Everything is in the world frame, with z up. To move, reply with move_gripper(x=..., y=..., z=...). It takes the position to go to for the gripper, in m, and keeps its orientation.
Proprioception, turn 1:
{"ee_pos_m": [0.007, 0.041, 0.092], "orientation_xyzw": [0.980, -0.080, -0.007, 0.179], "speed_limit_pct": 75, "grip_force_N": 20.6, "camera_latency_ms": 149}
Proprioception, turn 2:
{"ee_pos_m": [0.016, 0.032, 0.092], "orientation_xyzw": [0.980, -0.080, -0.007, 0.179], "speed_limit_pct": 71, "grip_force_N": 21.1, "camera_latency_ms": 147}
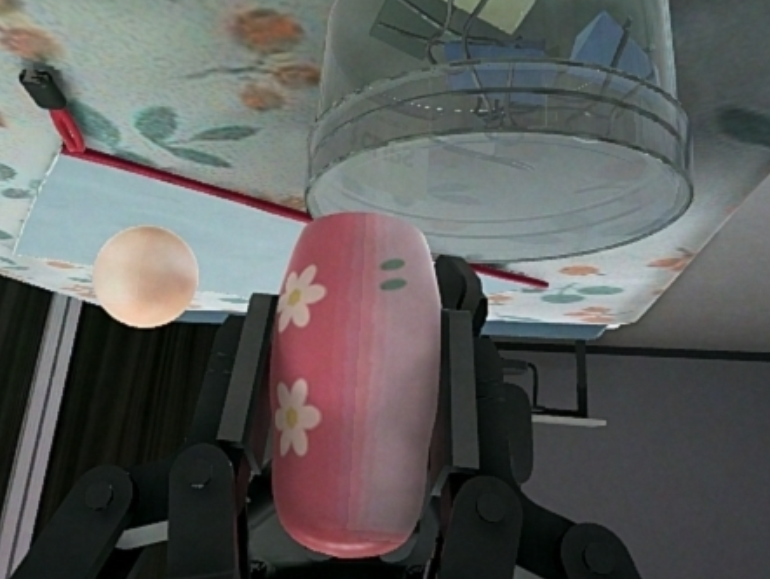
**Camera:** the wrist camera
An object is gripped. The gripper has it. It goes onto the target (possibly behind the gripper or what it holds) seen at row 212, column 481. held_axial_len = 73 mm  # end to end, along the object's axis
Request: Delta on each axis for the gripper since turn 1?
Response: [0.009, -0.009, 0.000]
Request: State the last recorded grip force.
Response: 21.1 N
